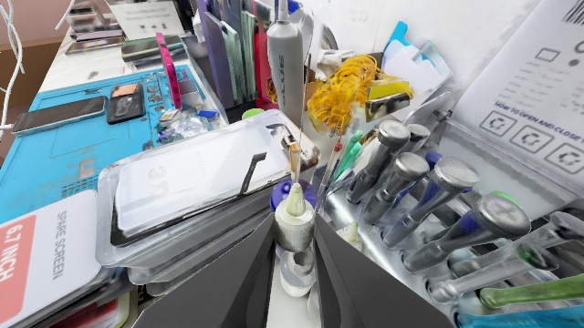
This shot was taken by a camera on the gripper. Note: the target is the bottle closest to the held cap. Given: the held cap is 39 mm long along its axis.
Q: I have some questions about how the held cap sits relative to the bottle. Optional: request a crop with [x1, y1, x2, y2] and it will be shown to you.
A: [240, 160, 360, 280]
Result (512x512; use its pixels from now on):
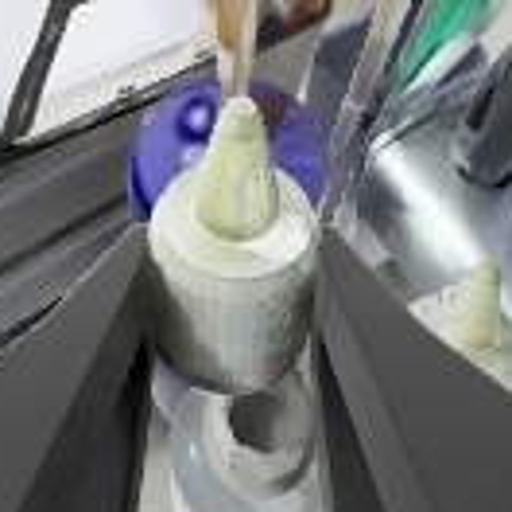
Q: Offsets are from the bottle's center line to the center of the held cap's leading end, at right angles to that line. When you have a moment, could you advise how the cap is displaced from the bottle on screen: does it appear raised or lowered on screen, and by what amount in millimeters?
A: Raised, 2.1 mm
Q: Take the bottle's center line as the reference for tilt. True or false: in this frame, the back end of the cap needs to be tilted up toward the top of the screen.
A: False
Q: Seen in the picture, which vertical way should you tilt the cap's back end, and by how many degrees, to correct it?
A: Down, 18.5°
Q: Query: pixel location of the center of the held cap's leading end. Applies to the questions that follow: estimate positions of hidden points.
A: [229, 321]
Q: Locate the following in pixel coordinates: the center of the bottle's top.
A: [264, 407]
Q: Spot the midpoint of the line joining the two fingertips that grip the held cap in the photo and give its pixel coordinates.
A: [233, 259]
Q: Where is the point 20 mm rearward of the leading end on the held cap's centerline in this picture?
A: [231, 221]
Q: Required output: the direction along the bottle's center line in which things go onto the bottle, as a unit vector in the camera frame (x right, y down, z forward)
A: [0.00, 0.64, 0.77]
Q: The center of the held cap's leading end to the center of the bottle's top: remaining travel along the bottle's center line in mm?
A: Hard to tell when looking along the axis: roughly 25 to 41 mm. A side view would help.
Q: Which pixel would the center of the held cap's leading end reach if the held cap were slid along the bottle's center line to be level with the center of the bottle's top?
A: [227, 395]
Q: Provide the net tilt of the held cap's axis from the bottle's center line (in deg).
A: 18.5
